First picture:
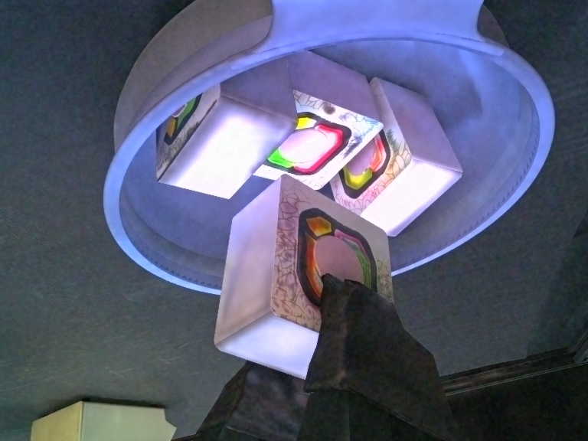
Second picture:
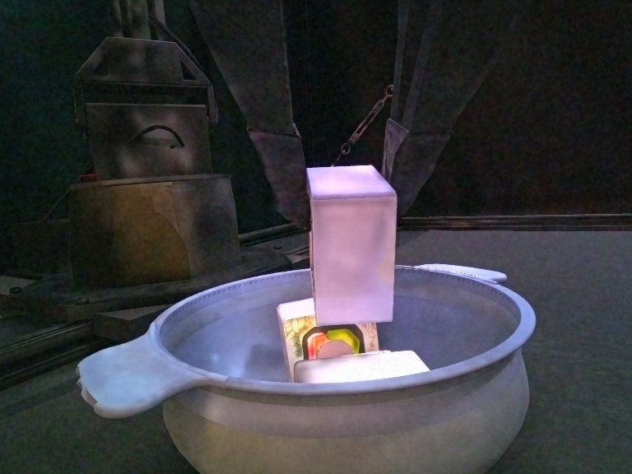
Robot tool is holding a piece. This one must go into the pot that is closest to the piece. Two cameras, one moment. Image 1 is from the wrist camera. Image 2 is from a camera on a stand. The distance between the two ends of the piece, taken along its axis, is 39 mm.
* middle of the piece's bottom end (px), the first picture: (311, 222)
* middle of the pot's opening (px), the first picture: (330, 208)
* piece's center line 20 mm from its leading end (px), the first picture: (309, 285)
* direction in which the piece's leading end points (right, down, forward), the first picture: [0.04, -0.78, 0.63]
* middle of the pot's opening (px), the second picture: (336, 304)
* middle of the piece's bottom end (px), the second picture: (346, 295)
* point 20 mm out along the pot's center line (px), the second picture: (331, 246)
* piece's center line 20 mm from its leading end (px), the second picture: (346, 238)
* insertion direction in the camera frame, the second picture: [0.08, 0.99, 0.14]
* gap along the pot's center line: 4.4 mm
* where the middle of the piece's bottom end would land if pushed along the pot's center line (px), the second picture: (347, 308)
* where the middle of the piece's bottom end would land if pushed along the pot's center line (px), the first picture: (308, 209)
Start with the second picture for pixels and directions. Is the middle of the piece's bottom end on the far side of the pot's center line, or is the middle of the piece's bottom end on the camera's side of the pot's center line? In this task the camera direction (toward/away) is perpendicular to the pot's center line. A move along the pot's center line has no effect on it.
camera's side
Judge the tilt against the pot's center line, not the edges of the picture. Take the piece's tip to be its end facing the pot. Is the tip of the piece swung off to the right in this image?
No.
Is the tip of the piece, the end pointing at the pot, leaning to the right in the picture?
No
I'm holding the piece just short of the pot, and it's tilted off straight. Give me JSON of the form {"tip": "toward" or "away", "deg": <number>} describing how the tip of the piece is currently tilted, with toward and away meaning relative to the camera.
{"tip": "away", "deg": 13}
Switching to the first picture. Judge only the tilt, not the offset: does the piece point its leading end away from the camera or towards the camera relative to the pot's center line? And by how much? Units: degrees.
9° away
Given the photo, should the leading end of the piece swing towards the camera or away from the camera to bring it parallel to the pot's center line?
towards
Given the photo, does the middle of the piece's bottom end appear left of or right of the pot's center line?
left
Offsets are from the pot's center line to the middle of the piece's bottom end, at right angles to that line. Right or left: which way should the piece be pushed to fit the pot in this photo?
It should be pushed to the right.
